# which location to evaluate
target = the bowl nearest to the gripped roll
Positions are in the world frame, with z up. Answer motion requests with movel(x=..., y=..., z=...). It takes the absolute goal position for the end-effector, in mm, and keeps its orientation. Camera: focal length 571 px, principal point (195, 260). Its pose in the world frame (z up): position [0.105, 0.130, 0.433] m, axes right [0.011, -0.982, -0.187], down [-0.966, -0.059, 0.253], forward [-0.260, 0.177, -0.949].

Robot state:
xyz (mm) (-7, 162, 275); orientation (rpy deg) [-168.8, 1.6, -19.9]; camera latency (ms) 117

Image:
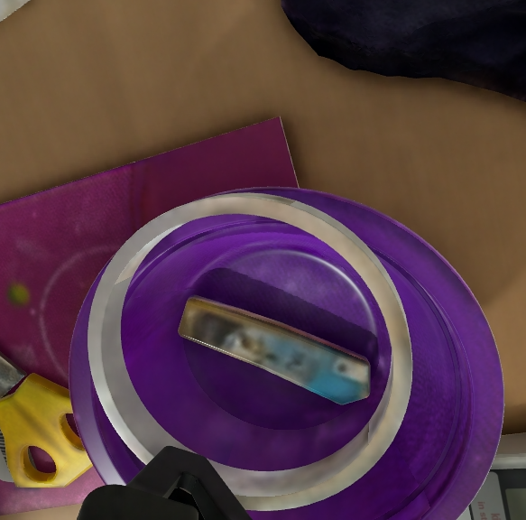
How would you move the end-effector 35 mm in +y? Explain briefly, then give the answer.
Now at (-7, 162, 275)
Move by (0, 35, 0)
x: -7 + 0 = -7
y: 162 + 35 = 197
z: 275 + 0 = 275
Answer: movel(x=-7, y=197, z=275)
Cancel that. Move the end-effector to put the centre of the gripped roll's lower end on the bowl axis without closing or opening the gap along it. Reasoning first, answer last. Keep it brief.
Now at (-7, 162, 275)
Move by (-34, -7, 0)
x: -7 - 34 = -41
y: 162 - 7 = 155
z: 275 + 0 = 275
Answer: movel(x=-41, y=155, z=275)
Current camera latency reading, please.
117 ms
